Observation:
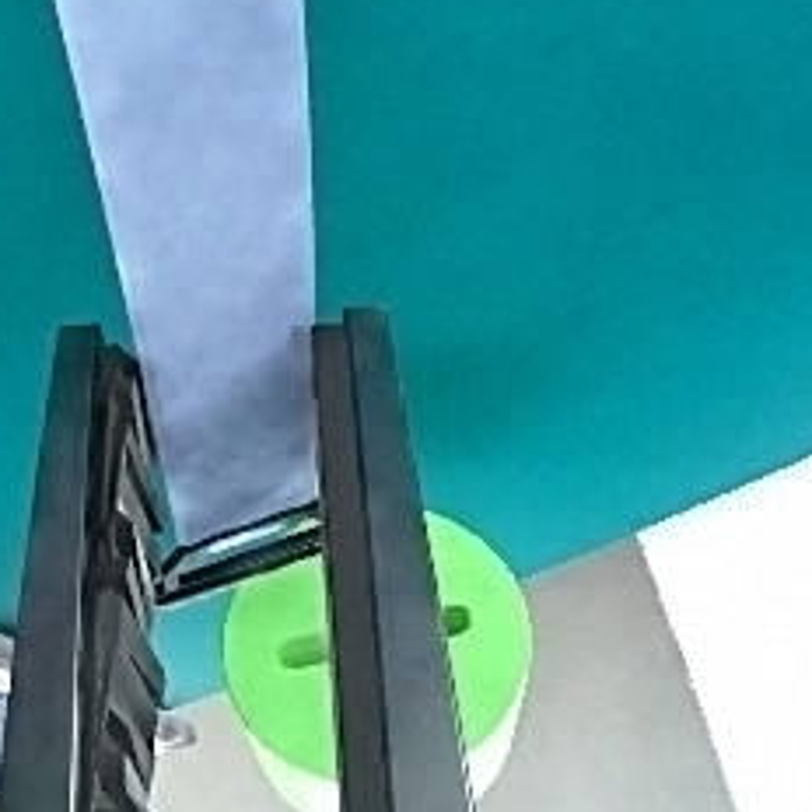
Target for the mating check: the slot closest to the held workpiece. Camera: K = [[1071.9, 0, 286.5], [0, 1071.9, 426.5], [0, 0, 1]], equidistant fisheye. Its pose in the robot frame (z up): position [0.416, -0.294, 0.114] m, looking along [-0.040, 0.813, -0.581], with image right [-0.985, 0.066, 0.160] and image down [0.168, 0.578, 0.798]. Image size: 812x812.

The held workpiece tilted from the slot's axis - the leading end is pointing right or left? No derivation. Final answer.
Left
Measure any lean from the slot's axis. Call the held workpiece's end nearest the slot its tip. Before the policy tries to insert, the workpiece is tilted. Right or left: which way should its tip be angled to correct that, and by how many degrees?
Right, 2 degrees
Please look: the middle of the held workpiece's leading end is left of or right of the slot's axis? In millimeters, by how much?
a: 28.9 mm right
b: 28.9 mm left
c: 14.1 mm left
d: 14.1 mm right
c
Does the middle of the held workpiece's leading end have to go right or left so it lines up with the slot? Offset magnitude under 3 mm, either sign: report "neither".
Right
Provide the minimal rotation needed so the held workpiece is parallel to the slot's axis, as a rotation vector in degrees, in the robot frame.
[1, 0, 2]
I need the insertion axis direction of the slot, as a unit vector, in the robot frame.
[-0.05, 1.00, 0.00]
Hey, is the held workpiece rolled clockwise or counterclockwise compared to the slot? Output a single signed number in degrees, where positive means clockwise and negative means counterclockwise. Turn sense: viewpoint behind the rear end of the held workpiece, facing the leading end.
-10
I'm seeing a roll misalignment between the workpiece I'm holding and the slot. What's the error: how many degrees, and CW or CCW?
10° CCW
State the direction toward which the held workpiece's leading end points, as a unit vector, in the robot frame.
[-0.02, 1.00, -0.01]
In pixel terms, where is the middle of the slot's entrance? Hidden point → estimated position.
[374, 637]
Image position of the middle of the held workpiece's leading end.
[255, 572]
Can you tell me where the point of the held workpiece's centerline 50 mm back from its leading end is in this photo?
[195, 312]
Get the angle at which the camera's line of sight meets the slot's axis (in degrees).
24 deg
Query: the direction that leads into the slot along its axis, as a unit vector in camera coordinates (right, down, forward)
[0.11, 0.57, 0.81]
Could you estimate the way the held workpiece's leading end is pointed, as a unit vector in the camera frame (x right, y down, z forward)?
[0.08, 0.56, 0.82]
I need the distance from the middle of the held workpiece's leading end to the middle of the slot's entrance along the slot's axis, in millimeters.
24.7 mm
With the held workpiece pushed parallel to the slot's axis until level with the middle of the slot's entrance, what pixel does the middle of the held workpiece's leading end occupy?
[278, 649]
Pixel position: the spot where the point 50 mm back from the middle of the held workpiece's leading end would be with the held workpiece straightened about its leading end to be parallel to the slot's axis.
[176, 309]
